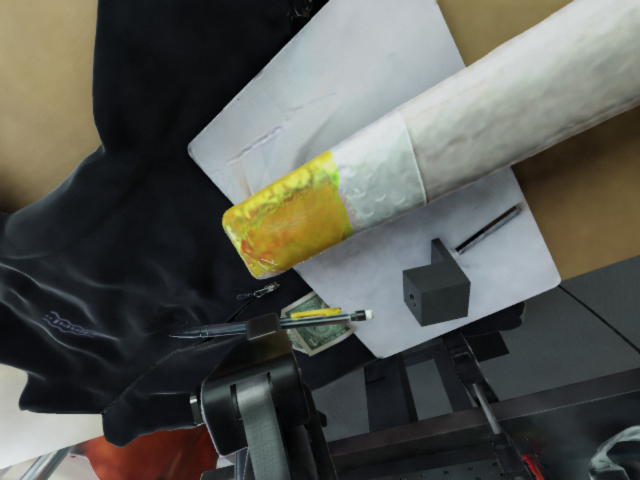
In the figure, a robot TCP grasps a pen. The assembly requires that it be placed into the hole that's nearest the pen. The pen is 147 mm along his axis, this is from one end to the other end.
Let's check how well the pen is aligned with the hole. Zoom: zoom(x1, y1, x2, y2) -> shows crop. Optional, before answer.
zoom(310, 220, 450, 360)
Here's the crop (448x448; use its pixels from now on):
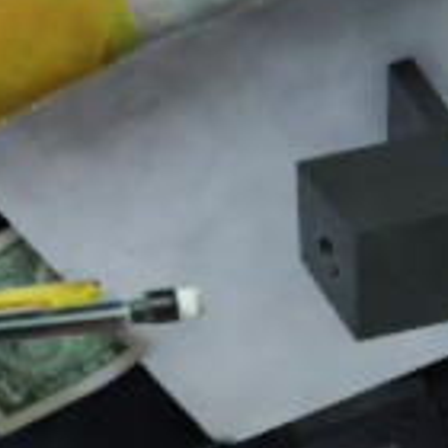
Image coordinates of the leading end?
(201, 301)
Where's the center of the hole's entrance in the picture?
(328, 256)
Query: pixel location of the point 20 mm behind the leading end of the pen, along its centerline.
(110, 311)
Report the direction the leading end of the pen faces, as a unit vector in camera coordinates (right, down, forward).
[0.99, -0.12, -0.03]
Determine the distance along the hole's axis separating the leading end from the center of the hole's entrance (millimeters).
31.5
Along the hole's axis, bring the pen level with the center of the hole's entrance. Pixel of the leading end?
(339, 270)
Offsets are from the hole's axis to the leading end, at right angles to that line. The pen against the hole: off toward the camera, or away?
toward the camera
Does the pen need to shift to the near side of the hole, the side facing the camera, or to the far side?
far
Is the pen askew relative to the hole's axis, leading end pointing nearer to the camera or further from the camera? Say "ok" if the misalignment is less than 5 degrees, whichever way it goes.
ok
